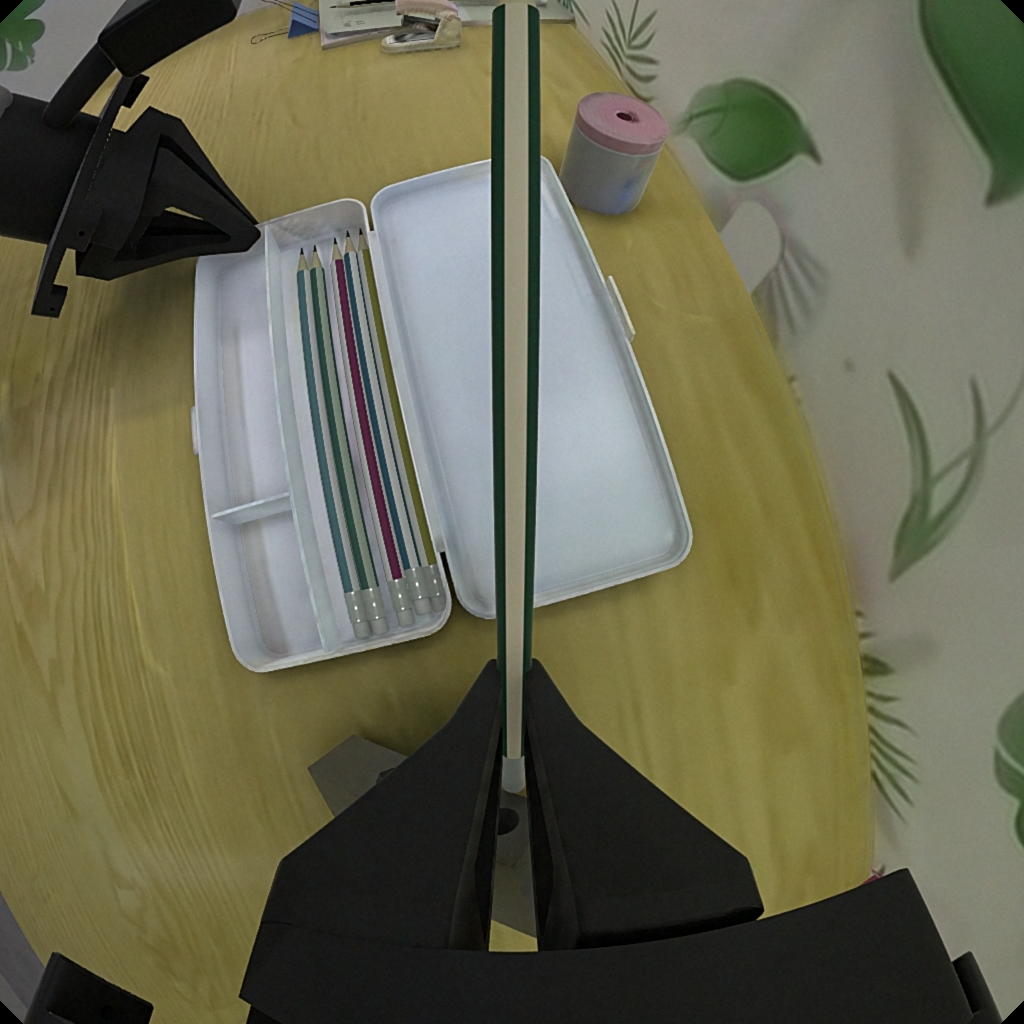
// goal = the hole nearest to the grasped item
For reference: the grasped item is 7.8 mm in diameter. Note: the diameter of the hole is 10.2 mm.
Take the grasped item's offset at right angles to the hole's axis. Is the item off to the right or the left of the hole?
It's off to the right.
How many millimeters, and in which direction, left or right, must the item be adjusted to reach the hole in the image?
6.6 mm, left
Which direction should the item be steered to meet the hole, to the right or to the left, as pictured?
It should be steered to the left.
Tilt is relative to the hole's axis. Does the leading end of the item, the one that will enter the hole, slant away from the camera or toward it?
away
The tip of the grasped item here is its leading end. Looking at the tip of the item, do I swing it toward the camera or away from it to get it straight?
Toward
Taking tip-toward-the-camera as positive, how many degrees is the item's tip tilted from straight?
-17 degrees
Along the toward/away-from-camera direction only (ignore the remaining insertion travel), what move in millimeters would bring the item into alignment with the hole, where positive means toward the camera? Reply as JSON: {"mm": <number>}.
{"mm": 11.3}
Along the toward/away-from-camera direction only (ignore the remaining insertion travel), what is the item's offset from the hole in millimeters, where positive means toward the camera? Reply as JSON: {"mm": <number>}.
{"mm": -11.3}
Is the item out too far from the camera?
Yes
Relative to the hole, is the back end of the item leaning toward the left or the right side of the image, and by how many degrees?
Toward the right side, 8 degrees
